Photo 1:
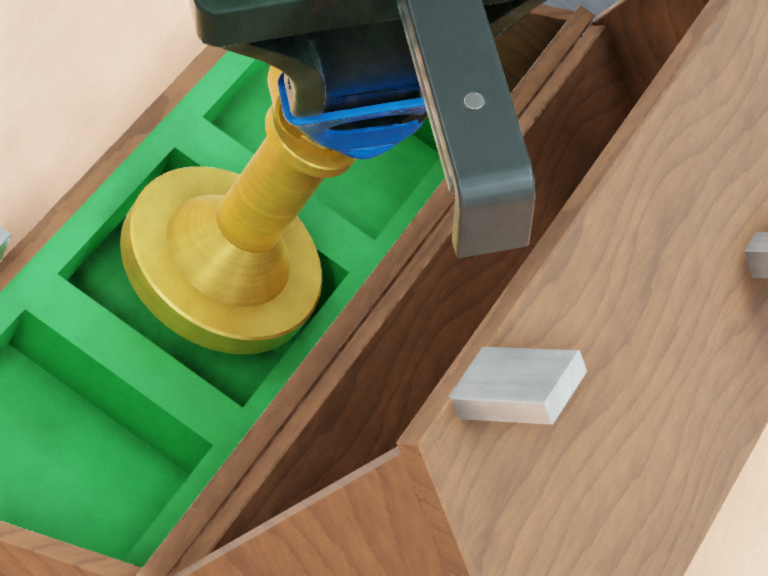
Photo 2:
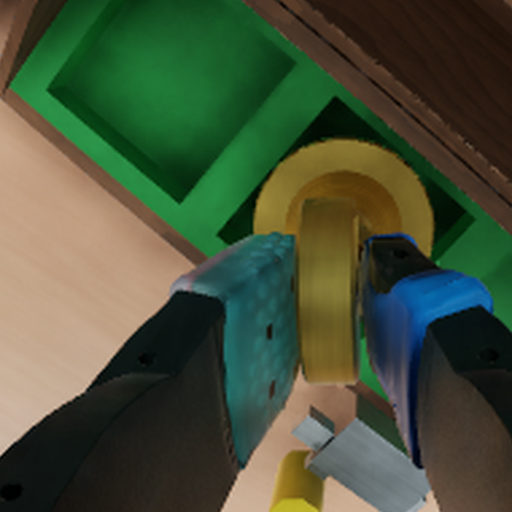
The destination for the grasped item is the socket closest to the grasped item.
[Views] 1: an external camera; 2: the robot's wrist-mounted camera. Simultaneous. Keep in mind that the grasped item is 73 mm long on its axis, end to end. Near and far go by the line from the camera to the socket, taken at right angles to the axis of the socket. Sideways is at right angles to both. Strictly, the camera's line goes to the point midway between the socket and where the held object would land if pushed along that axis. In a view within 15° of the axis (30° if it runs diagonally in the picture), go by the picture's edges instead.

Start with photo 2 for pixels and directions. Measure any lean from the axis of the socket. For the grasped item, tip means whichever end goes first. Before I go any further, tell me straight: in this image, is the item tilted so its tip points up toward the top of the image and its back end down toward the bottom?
No
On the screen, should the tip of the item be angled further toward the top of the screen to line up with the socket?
Yes
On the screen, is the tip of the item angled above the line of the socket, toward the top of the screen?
No
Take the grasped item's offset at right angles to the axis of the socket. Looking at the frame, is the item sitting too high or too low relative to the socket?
Too high
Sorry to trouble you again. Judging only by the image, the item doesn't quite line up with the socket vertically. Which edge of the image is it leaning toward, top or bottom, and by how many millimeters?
Top, 1 mm
